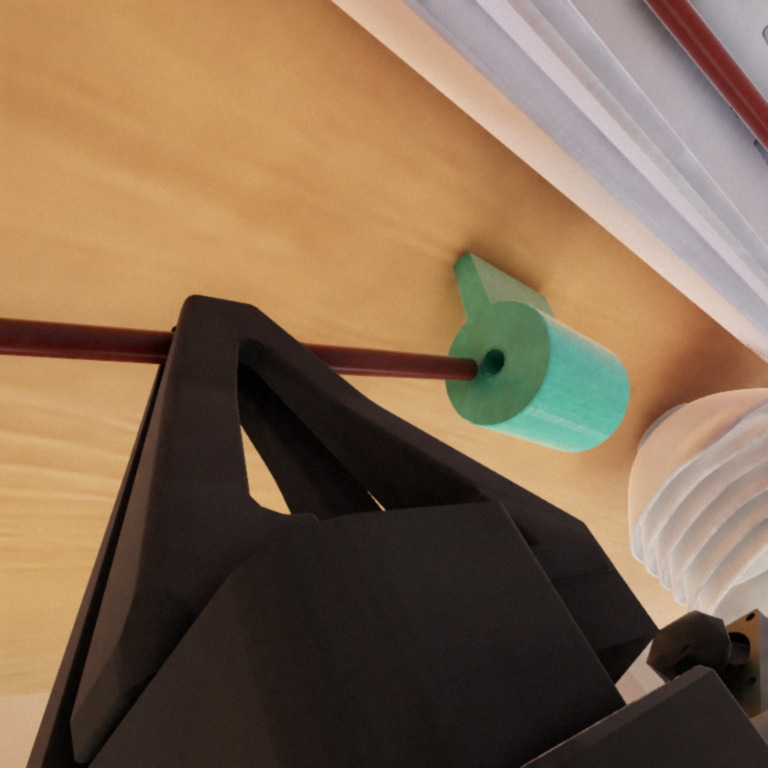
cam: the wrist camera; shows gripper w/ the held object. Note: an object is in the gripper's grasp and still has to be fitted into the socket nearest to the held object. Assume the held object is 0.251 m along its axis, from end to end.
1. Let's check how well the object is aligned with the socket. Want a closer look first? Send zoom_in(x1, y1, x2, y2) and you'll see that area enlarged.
zoom_in(400, 280, 530, 410)
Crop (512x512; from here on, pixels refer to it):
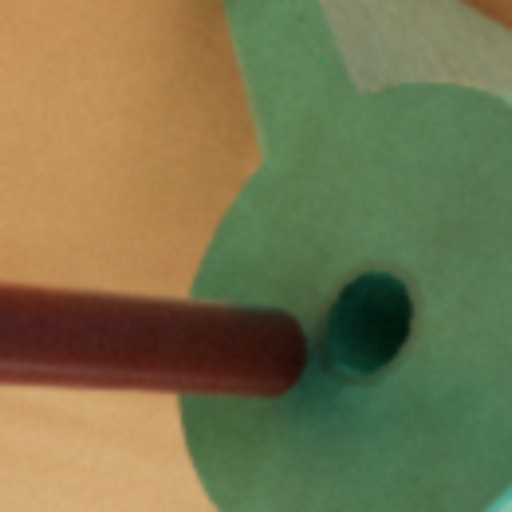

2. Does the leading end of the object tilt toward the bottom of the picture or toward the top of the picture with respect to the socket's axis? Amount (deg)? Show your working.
Leading end at (270, 352)
20 mm back along its center line: (74, 338)
If it were straight, that would be at (71, 274)
The difference has a component of 57.8 px toward the bottom of the picture
At about 15.59 px/mm, that's 57.8 / 15.59 = 3.7 mm
Its rear end leans asin(3.7 / 20) = 11° that way, so its leading end points toward the top of the picture
Answer: up, 11°

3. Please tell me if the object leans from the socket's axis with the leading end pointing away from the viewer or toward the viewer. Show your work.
Leading end at (270, 352)
20 mm back along its center line: (74, 338)
If it were straight, that would be at (71, 274)
The difference has a component of 21.5 px toward the viewer
At about 10.45 px/mm, that's 21.5 / 10.45 = 2.1 mm
Its rear end leans asin(2.1 / 20) = 6° that way, so its leading end points away from the viewer
Answer: away

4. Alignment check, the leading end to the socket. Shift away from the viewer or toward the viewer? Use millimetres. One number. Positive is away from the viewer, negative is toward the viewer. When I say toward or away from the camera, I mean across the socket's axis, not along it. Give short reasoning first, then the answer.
Leading end at (270, 352), socket at (368, 323)
Gap along the axis ≈ 1.8 mm
Pushed straight in, it lands at (286, 358)
Its miss has a component of 61.0 px away from the viewer
Scale that way ≈ 10.84 px/mm
Offset = 61.0 / 10.84 = 5.6 mm
Answer: -5.6

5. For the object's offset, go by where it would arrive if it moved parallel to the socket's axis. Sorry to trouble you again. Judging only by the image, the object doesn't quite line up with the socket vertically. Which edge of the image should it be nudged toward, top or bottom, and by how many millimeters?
Top, 4.4 mm

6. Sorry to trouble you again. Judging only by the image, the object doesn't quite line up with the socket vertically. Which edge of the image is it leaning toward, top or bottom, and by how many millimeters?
Bottom, 4.4 mm
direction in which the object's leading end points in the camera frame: [0.73, 0.03, 0.69]
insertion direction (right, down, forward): [0.73, 0.24, 0.64]
